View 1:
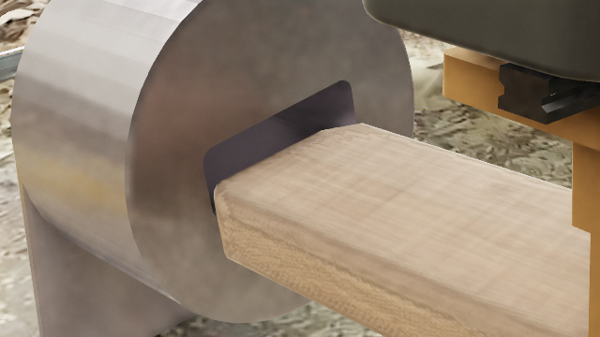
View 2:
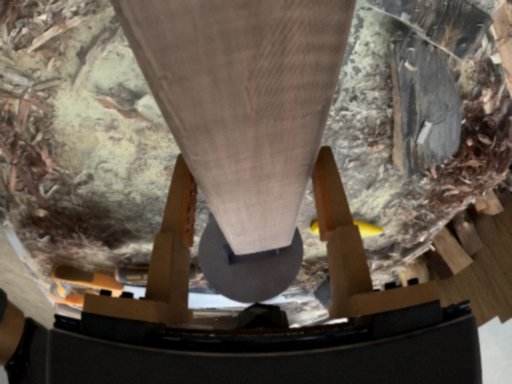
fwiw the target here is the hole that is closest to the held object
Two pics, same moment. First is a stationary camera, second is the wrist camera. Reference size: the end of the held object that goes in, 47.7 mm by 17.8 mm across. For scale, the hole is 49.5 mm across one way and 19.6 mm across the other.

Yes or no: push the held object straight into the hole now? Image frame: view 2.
No. Shift the held object 11 mm left and 4 mm down in the image. Then slide it straight in.
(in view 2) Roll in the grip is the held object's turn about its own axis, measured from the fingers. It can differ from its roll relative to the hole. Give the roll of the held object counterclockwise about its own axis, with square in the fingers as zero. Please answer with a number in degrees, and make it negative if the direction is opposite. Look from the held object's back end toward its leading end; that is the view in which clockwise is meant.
+8
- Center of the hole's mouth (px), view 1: (284,147)
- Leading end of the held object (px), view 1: (276,181)
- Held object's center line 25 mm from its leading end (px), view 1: (344,207)
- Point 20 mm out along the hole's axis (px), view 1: (336,167)
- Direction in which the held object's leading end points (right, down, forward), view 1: [-0.63, -0.23, 0.74]
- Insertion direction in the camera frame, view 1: [-0.64, -0.24, 0.73]
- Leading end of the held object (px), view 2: (261,242)
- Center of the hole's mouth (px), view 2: (250,249)
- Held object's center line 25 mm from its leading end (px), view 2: (261,234)
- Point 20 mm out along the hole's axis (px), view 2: (248,243)
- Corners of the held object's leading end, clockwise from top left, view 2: (237,238), (282,230), (286,246), (240,255)
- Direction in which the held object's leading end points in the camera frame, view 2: [0.05, 0.43, 0.90]
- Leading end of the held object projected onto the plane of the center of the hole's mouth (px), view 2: (262,245)
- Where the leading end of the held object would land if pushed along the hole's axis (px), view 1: (251,170)
